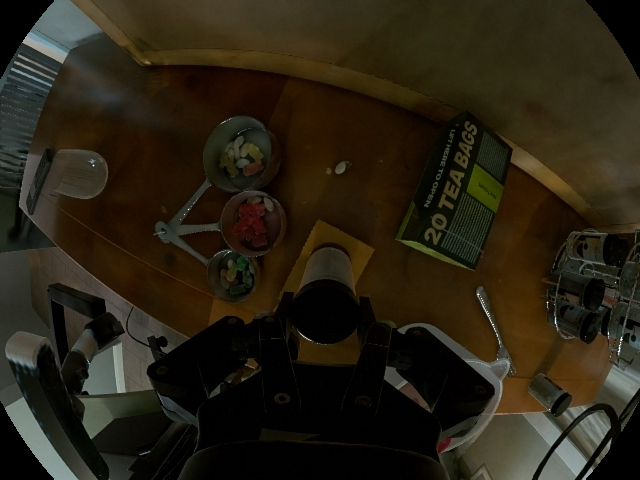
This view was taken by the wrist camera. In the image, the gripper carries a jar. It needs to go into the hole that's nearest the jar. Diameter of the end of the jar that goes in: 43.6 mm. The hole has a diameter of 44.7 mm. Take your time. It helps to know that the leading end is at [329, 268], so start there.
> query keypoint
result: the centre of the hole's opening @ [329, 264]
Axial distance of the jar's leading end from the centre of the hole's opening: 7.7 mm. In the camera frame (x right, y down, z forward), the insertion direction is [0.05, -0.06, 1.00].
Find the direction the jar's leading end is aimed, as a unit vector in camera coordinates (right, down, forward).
[0.06, -0.25, 0.97]

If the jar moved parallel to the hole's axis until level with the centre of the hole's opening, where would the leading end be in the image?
[329, 266]

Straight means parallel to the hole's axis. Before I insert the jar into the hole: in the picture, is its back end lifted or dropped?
Dropped

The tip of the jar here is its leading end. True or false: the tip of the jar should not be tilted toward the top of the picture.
True

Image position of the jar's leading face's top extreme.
[329, 246]

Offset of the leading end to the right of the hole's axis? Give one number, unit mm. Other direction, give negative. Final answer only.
0

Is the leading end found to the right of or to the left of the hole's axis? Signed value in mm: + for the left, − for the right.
0

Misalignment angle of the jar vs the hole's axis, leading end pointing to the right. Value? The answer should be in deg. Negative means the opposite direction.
1

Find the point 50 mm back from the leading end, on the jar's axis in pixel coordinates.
[327, 291]

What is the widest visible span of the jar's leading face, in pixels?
44 px

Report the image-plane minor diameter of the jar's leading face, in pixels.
41 px

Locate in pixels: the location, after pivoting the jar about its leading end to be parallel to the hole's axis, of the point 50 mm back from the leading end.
[328, 279]

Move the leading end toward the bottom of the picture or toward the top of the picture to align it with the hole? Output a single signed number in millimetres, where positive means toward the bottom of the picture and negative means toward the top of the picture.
-2

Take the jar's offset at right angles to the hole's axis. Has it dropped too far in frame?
Yes

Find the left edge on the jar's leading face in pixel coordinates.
[307, 267]
